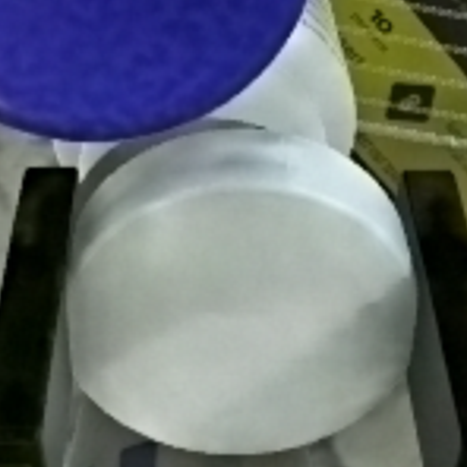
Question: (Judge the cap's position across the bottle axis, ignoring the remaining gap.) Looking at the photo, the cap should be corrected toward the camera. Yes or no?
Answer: No
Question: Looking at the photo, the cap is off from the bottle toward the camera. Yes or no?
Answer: Yes
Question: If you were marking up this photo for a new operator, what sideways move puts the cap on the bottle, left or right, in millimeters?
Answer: Left, 4.4 mm
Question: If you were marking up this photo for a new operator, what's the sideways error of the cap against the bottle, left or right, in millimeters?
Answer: Right, 4.4 mm
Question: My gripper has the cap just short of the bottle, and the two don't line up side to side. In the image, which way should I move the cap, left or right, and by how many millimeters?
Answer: Left, 4.4 mm
